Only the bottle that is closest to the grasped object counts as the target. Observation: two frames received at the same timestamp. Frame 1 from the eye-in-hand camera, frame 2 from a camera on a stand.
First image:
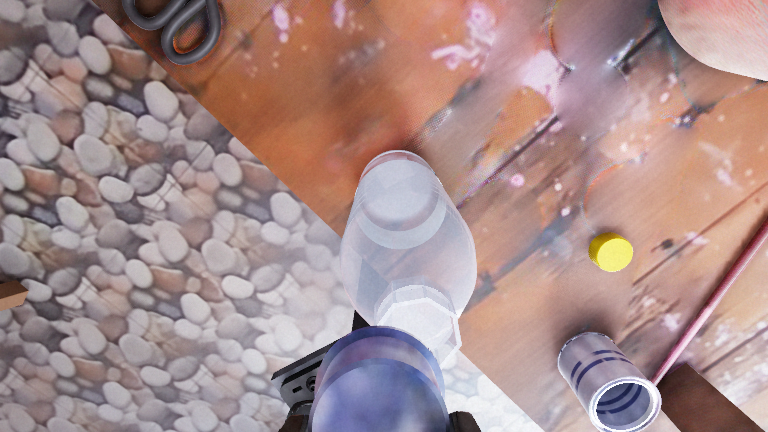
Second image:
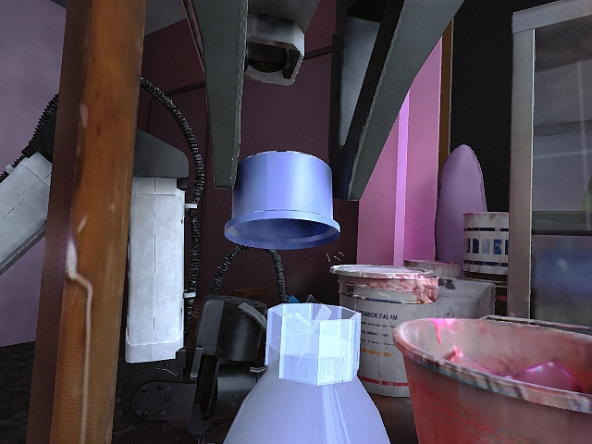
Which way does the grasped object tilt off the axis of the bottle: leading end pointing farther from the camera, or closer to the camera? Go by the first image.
Farther
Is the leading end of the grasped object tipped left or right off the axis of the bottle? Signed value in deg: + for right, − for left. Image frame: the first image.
-1
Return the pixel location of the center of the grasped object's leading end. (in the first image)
[379, 389]
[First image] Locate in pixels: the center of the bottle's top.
[418, 337]
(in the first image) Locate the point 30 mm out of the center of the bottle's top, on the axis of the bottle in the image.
[427, 408]
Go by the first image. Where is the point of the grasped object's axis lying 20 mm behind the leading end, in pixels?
[378, 431]
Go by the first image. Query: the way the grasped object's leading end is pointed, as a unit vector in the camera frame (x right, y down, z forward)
[0.00, -0.02, 1.00]
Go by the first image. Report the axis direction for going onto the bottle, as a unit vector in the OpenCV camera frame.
[0.00, -0.28, 0.96]
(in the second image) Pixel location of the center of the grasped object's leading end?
[282, 236]
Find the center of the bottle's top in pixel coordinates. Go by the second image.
[315, 311]
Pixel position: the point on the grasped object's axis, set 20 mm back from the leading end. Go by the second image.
[282, 173]
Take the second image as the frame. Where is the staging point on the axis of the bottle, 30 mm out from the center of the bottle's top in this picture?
[320, 210]
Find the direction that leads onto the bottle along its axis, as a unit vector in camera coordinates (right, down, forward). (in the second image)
[-0.05, 1.00, -0.05]
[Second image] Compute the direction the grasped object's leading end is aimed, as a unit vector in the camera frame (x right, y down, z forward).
[0.01, 0.95, -0.30]
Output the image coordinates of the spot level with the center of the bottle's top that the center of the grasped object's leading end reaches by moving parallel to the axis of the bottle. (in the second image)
[278, 311]
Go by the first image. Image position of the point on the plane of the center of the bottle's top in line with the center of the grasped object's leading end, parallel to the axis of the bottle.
[380, 341]
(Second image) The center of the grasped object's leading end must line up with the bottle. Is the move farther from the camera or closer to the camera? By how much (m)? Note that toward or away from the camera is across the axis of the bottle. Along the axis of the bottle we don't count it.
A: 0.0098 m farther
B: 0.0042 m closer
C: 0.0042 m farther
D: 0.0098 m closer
C
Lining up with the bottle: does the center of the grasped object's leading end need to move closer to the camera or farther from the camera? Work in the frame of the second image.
Farther
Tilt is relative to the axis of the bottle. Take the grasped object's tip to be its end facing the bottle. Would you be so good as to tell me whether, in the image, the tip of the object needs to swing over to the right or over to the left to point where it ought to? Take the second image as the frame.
It needs to swing 4° over to the left.
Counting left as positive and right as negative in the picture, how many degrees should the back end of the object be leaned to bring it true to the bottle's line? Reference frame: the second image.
-4°
